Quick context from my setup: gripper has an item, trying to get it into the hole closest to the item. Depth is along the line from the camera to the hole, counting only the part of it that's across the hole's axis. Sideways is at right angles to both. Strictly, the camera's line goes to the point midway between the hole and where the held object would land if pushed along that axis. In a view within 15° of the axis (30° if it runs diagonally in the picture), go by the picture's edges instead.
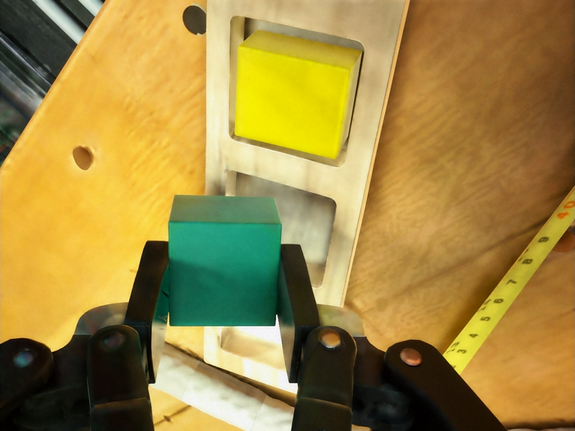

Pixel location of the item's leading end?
(223, 244)
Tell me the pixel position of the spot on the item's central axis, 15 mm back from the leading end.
(224, 264)
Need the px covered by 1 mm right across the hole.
2.9
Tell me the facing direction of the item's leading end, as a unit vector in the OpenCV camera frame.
[-0.11, -0.36, 0.93]
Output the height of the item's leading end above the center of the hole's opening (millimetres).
13.3
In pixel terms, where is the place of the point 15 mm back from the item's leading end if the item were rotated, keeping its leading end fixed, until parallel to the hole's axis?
(203, 272)
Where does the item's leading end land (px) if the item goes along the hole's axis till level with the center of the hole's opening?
(239, 221)
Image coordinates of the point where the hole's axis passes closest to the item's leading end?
(261, 254)
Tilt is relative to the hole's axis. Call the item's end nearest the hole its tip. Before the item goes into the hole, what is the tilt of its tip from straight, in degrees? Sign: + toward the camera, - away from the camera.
-25°
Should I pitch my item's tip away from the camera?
No.
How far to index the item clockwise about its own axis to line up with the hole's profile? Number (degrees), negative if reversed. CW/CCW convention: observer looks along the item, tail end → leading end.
4
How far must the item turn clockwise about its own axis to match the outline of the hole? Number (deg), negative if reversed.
4
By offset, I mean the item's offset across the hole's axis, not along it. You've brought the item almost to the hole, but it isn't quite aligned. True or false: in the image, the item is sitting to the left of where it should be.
True
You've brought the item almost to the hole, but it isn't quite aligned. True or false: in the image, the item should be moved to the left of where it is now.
False
